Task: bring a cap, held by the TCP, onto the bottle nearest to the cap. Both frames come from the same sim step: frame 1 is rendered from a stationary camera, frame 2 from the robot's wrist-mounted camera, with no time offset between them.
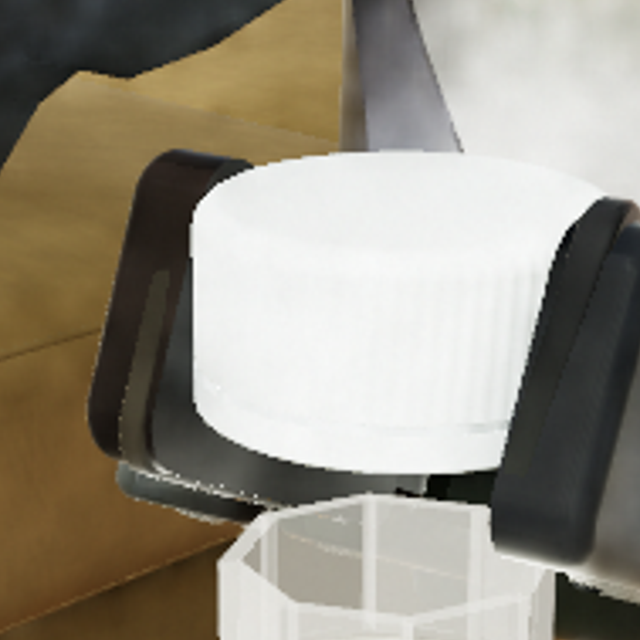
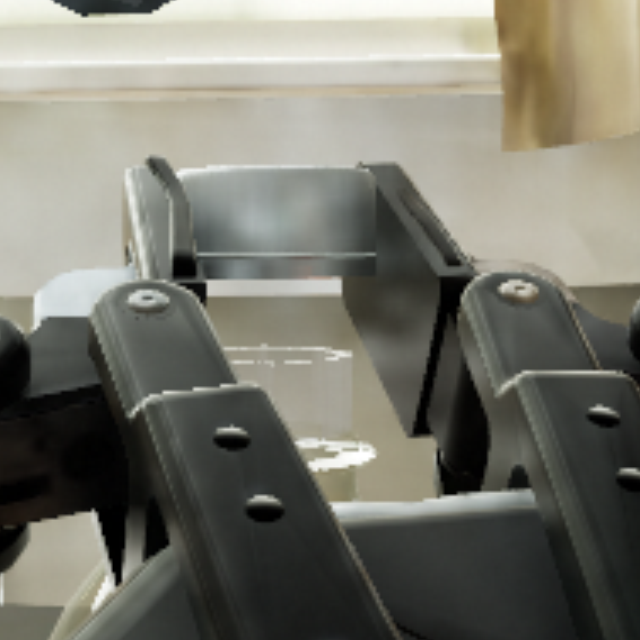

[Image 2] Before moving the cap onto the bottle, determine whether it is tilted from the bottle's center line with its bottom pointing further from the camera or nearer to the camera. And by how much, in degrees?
Nearer, 1°
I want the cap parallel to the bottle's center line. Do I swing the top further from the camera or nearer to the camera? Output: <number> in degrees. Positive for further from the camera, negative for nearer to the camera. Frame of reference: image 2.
-1
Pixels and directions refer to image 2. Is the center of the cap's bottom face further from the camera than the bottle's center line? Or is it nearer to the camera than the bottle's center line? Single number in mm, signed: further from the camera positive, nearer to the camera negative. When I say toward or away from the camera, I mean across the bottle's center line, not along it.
-2.0
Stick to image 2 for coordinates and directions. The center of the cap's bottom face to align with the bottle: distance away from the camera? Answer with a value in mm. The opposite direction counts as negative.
+2.0
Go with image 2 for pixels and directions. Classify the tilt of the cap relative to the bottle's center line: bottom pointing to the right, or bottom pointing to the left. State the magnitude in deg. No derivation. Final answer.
0°
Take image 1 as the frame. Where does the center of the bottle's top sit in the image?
[388, 554]
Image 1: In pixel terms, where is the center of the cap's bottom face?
[406, 398]
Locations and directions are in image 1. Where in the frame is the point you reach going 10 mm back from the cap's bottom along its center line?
[408, 256]
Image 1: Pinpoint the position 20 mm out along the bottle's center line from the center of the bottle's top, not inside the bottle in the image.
[393, 274]
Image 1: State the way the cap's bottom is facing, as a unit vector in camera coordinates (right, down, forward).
[-0.01, 0.93, 0.36]
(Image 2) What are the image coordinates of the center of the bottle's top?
[267, 354]
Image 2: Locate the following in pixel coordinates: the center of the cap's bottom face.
[271, 276]
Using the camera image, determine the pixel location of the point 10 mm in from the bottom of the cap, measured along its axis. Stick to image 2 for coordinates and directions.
[270, 201]
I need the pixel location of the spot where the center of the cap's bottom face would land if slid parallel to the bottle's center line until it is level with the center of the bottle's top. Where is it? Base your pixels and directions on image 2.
[270, 356]
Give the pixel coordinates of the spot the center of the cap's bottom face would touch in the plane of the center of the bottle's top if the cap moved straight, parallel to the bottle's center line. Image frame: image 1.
[403, 544]
